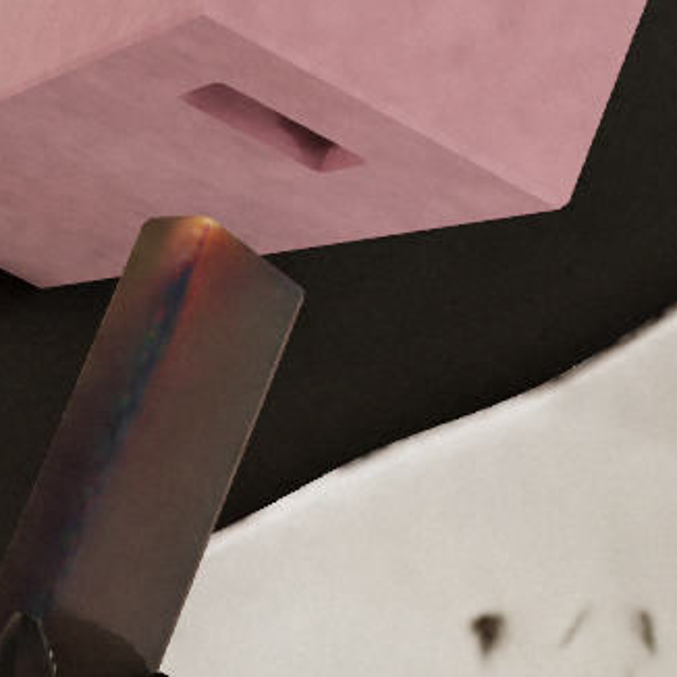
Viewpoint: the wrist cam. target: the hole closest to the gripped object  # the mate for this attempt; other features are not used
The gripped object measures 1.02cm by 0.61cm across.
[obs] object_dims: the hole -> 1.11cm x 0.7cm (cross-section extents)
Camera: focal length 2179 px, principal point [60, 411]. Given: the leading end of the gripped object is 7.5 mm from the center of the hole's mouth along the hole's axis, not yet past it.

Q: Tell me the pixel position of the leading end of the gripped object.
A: [227, 251]

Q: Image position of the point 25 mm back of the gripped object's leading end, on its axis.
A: [80, 617]

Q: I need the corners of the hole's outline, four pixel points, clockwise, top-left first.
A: [174, 96], [219, 80], [371, 162], [320, 174]

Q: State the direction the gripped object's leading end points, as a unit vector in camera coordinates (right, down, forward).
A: [0.37, -0.90, 0.25]

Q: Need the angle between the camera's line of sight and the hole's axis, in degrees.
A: 73 deg

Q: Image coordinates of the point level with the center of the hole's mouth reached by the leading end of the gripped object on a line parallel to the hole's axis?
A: [271, 144]

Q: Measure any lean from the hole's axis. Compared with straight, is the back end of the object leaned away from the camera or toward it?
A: Toward the camera

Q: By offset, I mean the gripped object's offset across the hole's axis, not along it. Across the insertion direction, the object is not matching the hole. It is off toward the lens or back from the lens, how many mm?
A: Back from the lens, 3.2 mm.

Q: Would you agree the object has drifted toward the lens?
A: No

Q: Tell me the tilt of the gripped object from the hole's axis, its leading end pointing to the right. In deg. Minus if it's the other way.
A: 0

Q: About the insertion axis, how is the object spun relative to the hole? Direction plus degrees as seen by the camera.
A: CW 18°

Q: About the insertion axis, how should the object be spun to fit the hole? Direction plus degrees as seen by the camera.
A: CCW 18°

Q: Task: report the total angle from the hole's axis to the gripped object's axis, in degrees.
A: 7 deg
